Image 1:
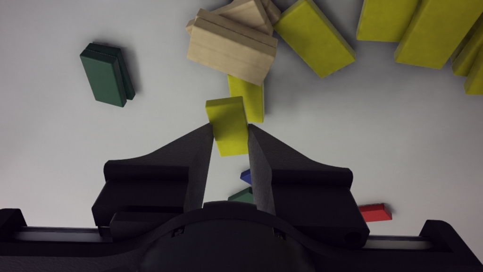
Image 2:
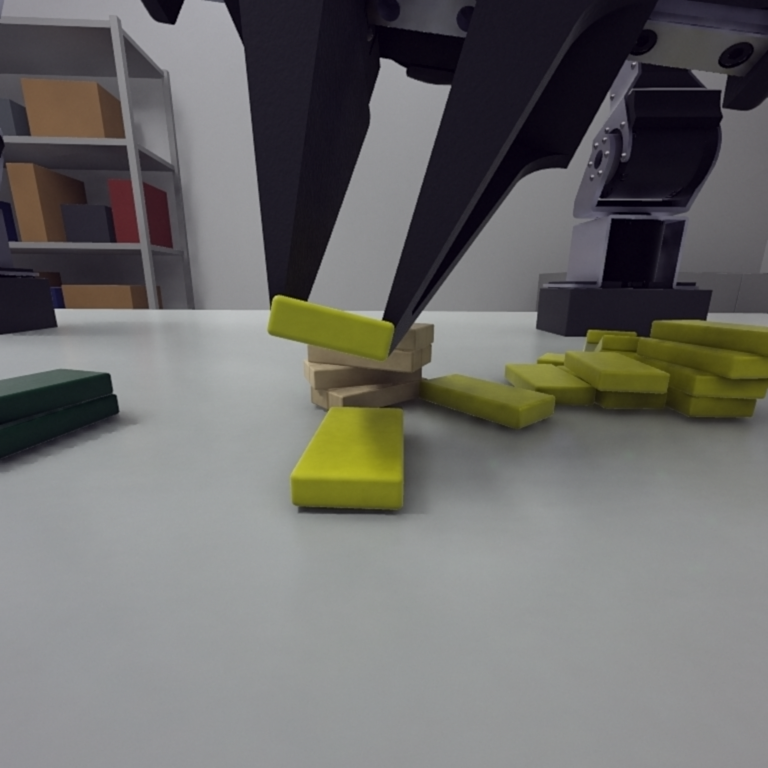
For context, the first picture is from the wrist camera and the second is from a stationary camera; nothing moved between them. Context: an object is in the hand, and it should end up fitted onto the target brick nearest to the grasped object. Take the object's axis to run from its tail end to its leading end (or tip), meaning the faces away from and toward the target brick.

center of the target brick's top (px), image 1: (245, 101)
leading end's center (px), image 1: (230, 124)
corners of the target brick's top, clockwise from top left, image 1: (226, 74), (262, 78), (262, 124), (231, 120)
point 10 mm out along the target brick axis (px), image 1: (242, 112)
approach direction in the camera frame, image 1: [0.21, -0.78, 0.59]
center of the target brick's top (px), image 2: (356, 433)
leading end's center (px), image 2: (334, 343)
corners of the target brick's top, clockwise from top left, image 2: (329, 406), (404, 408), (400, 477), (283, 472)
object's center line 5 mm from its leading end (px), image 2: (339, 321)
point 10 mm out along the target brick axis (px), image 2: (356, 392)
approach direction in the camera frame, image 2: [-0.01, 0.97, 0.25]
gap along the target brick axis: 21 mm
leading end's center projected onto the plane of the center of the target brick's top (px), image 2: (336, 432)
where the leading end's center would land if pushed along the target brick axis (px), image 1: (238, 99)
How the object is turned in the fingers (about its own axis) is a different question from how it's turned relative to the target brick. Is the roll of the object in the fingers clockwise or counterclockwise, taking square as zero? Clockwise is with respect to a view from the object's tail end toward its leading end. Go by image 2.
counterclockwise
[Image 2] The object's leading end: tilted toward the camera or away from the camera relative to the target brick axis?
toward
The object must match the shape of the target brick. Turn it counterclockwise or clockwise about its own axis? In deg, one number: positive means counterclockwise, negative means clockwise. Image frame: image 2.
-7
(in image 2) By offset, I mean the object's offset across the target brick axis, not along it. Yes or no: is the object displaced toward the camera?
No
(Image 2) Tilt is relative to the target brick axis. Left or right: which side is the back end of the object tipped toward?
Right
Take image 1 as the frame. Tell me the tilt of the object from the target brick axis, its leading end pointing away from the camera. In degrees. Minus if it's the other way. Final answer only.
10
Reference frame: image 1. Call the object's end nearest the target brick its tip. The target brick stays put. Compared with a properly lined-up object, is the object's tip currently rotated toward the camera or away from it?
The tip is rotated 10° away from the camera.
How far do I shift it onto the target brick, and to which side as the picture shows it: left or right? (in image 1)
5 mm to the right
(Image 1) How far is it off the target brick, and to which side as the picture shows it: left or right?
5 mm to the left
